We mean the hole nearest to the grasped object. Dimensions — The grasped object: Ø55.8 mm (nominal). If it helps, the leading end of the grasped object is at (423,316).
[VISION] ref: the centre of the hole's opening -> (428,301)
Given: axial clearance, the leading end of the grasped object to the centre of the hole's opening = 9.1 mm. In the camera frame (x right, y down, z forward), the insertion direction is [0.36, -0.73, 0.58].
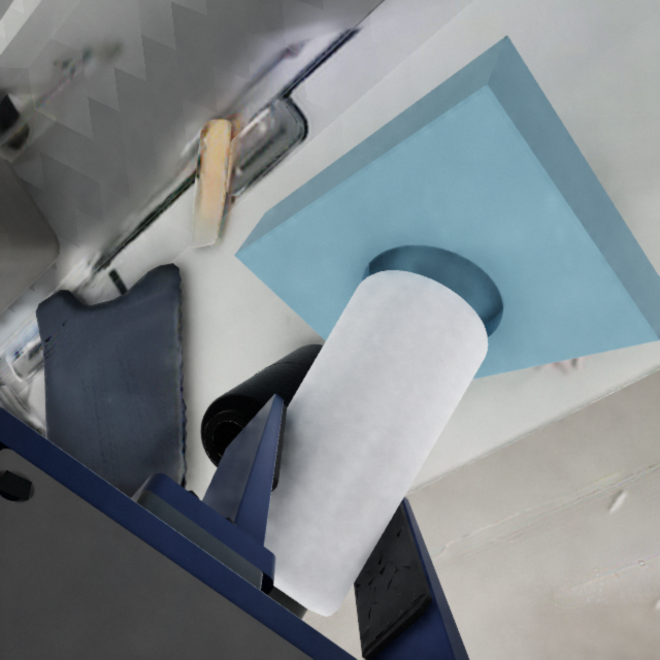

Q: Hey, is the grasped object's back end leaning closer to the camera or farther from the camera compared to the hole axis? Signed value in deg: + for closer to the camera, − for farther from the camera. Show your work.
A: If it were straight, the grasped object would be seen about 50° from end-on
It's seen about 58° from end-on
Its back end leans 58 - 50 = 8° farther from the camera, so its leading end points closer to the camera
So: -8
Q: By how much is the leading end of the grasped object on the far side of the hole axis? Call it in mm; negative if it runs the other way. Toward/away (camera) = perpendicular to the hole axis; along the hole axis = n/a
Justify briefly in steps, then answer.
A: Leading end at (423,316), hole at (428,301)
Gap along the axis ≈ 9.1 mm
Pushed straight in, it lands at (428,300)
Its miss has a component of 0.7 px closer to the camera
Scale that way ≈ 1.67 px/mm
Offset = 0.7 / 1.67 = 0.4 mm
So: -0.4
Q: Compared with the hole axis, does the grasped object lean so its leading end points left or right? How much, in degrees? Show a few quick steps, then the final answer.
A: Leading end at (423,316)
50 mm back along its center line: (362,420)
If it were straight, that would be at (384,422)
The difference has a component of 21.8 px left
At about 2.91 px/mm, that's 21.8 / 2.91 = 7.5 mm
Its back end leans asin(7.5 / 50) = 9° that way, so its leading end points right
So: right, 9°
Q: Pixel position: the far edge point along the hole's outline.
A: (414,342)
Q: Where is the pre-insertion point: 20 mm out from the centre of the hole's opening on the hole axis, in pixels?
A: (415,337)
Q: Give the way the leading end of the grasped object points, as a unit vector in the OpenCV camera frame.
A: [0.51, -0.75, 0.43]
